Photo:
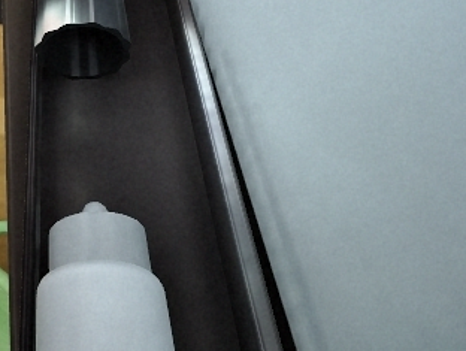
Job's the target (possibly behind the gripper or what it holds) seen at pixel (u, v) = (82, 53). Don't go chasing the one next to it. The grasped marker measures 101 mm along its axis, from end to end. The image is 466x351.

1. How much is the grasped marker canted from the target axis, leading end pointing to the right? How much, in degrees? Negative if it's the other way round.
-1

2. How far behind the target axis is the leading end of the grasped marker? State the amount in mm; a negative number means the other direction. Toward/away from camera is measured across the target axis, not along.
3.0

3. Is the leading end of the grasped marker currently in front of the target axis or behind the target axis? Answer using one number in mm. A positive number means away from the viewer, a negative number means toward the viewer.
3.0

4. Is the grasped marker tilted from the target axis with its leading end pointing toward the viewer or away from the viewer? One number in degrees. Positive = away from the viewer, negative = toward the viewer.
7

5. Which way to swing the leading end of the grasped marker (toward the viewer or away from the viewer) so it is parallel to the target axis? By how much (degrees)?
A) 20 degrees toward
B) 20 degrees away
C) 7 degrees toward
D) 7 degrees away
C
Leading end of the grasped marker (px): [94, 203]
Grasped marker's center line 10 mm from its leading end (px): [99, 270]
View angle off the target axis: 53 degrees
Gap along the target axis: 27.4 mm
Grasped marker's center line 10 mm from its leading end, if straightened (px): [98, 273]
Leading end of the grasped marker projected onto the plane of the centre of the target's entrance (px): [87, 62]
